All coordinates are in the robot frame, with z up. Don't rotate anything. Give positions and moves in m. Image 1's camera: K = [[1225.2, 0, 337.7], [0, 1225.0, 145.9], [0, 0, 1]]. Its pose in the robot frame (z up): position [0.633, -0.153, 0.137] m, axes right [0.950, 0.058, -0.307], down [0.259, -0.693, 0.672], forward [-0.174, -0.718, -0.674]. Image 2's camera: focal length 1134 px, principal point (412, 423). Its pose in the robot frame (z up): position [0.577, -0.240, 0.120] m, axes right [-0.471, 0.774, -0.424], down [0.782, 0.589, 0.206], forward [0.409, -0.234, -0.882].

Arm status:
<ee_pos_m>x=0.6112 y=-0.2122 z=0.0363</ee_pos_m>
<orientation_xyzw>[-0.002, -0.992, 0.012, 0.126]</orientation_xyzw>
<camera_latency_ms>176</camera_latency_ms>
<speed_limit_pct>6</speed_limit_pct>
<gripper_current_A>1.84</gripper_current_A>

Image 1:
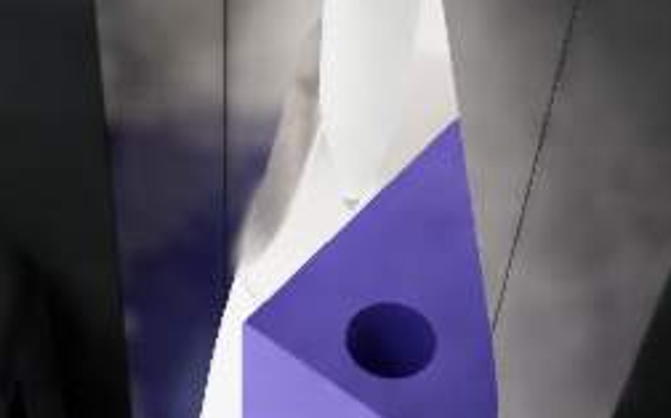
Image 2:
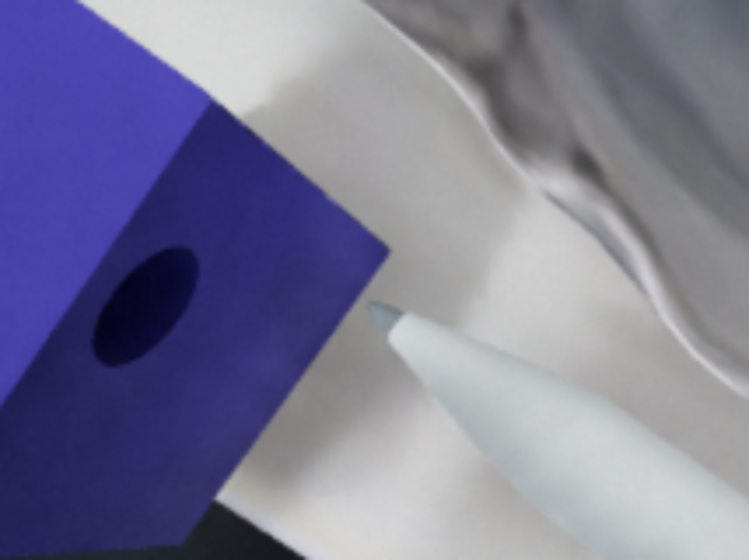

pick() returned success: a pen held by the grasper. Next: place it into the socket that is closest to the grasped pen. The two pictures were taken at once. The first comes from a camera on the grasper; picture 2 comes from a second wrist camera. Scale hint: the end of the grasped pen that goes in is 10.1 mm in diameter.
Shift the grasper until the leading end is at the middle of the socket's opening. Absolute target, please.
x=0.6202 y=-0.2261 z=0.0440
